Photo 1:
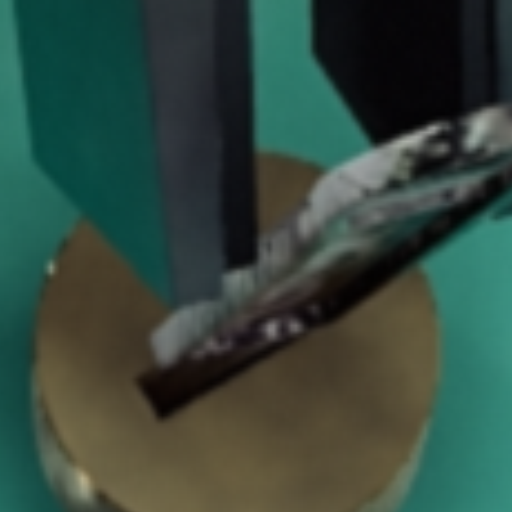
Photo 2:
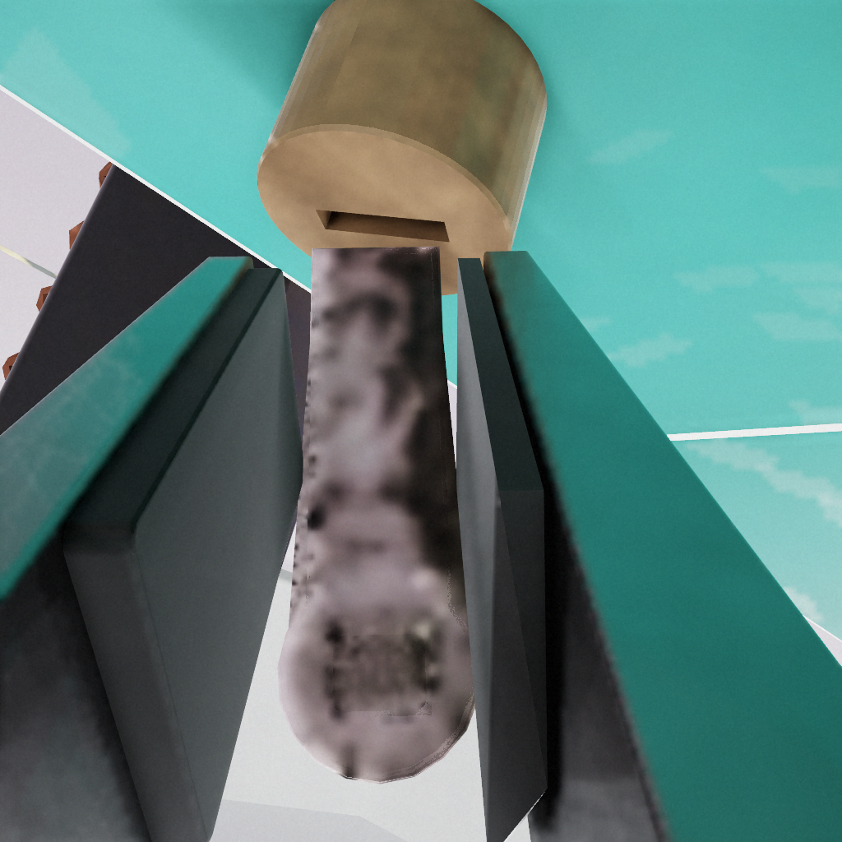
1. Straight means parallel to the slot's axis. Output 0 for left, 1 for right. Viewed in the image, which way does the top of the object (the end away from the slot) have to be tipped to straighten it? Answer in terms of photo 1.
0
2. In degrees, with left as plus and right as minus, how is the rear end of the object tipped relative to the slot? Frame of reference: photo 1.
-17°
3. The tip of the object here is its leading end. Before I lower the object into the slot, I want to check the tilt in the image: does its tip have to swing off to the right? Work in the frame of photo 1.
Yes
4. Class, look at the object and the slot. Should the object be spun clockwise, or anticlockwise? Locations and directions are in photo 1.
anticlockwise
